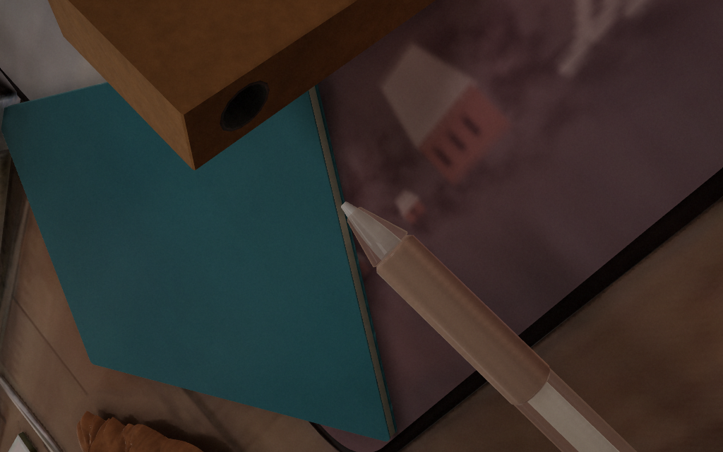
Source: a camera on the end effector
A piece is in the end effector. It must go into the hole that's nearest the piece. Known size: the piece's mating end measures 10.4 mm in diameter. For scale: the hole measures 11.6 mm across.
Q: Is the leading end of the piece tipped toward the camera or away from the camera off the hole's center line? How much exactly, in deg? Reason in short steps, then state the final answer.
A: If it were straight, the piece would be seen about 75° from end-on
It's seen about 83° from end-on
Its back end leans 83 - 75 = 8° away from the camera, so its leading end points toward the camera
Answer: Toward, 8°

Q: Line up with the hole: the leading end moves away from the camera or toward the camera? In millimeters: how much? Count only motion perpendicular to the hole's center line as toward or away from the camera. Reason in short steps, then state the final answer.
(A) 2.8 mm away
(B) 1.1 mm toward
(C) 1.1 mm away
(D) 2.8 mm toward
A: Leading end at (343, 204), hole at (245, 106)
Gap along the axis ≈ 28.5 mm
Pushed straight in, it lands at (248, 112)
Its miss has a component of 6.4 px away from the camera
Scale that way ≈ 2.25 px/mm
Offset = 6.4 / 2.25 = 2.8 mm
Answer: D

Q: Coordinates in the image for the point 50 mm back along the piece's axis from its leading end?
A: (528, 382)

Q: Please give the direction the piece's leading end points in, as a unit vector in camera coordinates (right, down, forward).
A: [-0.72, -0.69, 0.08]
